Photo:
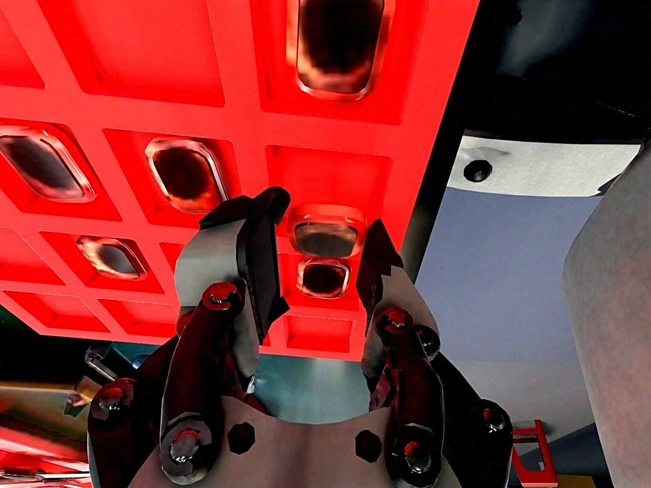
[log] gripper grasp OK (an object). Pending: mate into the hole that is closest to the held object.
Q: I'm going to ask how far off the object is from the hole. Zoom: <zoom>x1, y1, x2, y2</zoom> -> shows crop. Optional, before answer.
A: <zoom>230, 120, 440, 330</zoom>
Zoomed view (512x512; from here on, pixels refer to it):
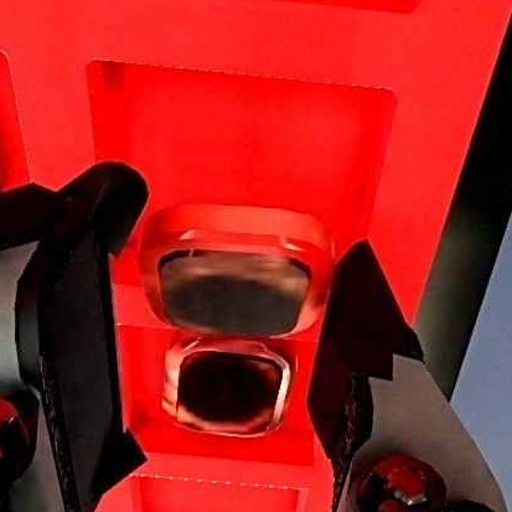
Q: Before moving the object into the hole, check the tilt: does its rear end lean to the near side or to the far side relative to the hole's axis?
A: far side
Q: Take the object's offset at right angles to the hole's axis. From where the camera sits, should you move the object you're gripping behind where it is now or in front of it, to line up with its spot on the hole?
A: In front
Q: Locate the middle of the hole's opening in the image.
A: (235, 199)
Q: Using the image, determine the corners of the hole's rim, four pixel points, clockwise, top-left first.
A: (85, 58), (408, 88), (349, 306), (102, 285)
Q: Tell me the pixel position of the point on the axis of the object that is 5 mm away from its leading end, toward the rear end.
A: (234, 278)
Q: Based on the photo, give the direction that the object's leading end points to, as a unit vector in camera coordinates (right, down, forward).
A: [0.06, -0.91, 0.41]
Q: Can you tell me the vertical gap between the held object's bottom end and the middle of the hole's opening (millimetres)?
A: 11.5
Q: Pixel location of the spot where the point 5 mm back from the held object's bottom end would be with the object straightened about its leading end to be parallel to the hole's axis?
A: (234, 272)
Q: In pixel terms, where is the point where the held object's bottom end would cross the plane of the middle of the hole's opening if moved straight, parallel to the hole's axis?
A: (238, 212)
